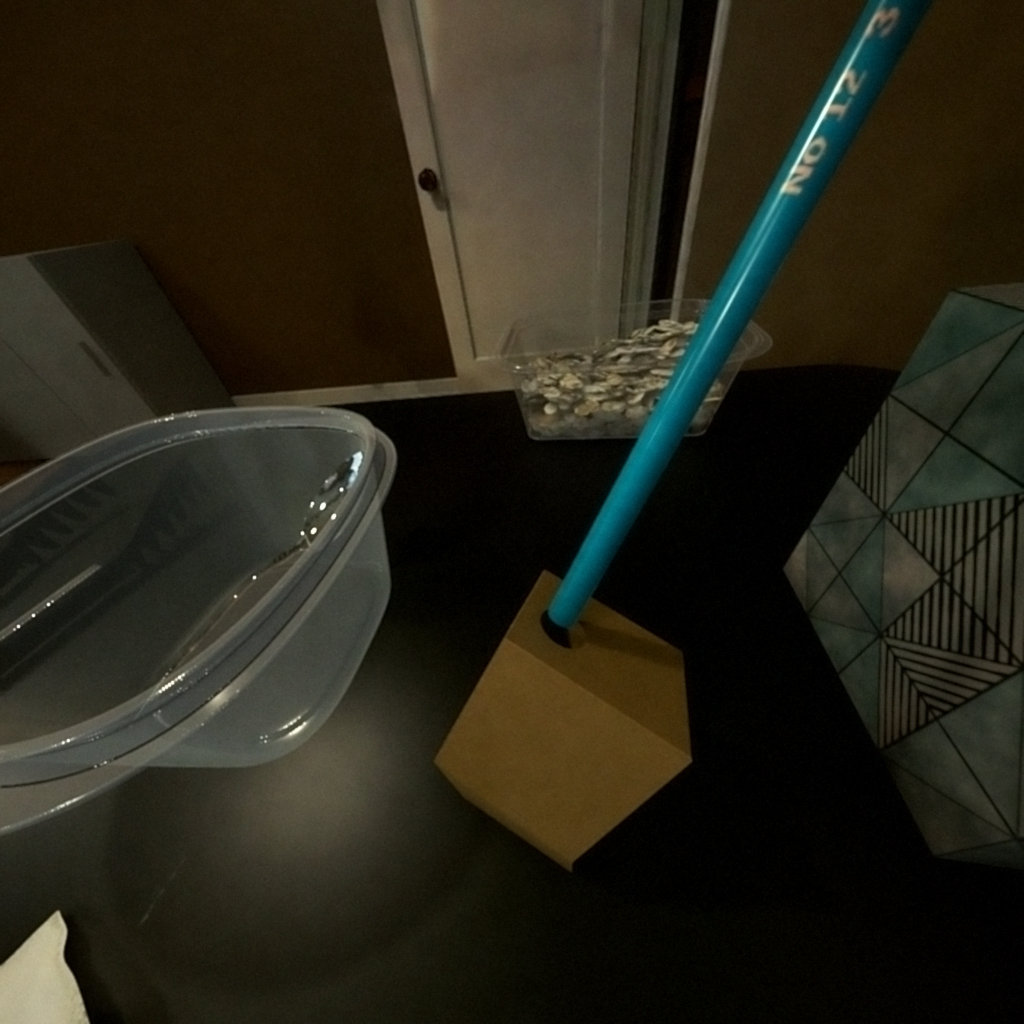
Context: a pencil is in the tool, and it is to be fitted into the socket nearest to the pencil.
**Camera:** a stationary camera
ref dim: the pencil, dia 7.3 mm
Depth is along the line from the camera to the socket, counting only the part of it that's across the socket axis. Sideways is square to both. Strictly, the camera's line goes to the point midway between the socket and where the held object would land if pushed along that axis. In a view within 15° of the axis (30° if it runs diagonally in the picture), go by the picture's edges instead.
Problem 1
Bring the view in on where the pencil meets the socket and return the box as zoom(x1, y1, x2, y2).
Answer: zoom(490, 540, 640, 690)
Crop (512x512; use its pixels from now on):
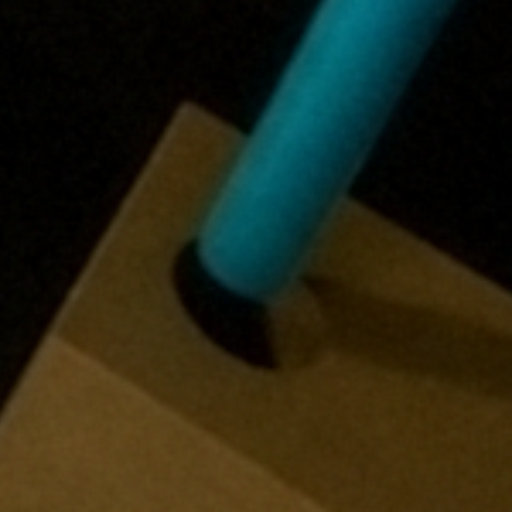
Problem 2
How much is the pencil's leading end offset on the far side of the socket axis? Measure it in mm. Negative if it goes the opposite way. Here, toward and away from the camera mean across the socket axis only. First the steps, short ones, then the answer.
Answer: Leading end at x=240, y=269, socket at x=248, y=300
Gap along the axis ≈ 1.4 mm
Pushed straight in, it lands at x=232, y=282
Its miss has a component of 4.6 px to the far side
Scale that way ≈ 8.5 px/mm
Offset = 4.6 / 8.5 = 0.5 mm
=> 0.5
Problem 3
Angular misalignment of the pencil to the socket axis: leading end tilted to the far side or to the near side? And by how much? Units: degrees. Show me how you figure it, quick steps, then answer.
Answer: Leading end at x=240, y=269
20 mm back along its center line: x=361, y=49
If it were straight, that would be at x=374, y=64
The difference has a component of 6.3 px to the far side
At about 6.68 px/mm, that's 6.3 / 6.68 = 0.9 mm
Its rear end leans asin(0.9 / 20) = 3° that way, so its leading end points to the near side
=> Near side, 3 deg
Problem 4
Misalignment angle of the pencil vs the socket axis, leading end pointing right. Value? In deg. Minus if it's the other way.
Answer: 3
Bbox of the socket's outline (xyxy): [171, 235, 325, 372]
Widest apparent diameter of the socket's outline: 178 px
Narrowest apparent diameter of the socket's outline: 106 px
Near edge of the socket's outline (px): x=218, y=347
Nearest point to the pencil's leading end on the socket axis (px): x=257, y=287
